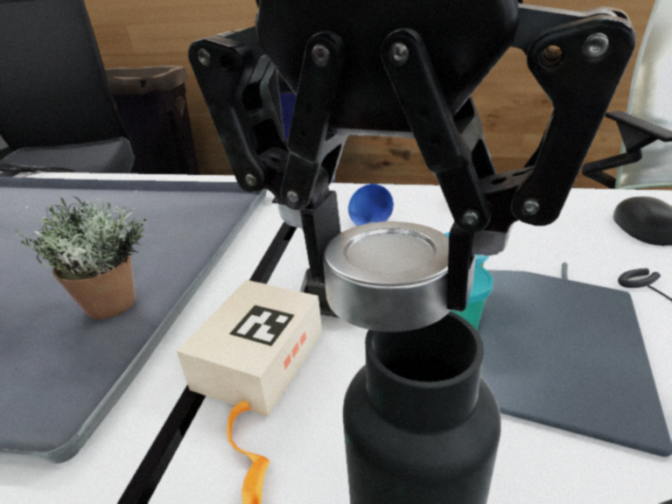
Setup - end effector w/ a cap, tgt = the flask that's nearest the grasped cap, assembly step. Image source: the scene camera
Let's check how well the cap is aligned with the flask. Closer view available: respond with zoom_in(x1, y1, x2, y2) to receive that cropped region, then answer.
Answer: zoom_in(260, 200, 550, 490)
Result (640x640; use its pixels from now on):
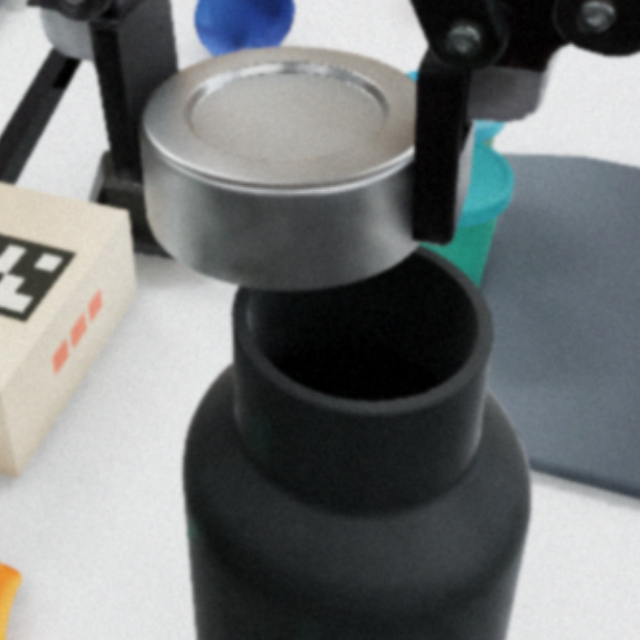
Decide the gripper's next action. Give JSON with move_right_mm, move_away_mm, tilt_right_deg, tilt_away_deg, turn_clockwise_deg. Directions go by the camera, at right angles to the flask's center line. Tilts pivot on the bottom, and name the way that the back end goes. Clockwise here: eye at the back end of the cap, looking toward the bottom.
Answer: {"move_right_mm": 14.6, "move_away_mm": -18.3, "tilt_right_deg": 1, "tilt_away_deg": -4, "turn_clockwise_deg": 0}
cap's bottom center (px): (287, 203)
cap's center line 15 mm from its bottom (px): (286, 138)
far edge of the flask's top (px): (358, 229)
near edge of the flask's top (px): (362, 414)
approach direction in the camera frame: [0.06, 0.84, 0.53]
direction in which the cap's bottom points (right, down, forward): [0.07, 0.87, 0.48]
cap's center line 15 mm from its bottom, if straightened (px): (287, 140)
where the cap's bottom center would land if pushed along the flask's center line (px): (287, 245)
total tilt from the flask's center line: 4°
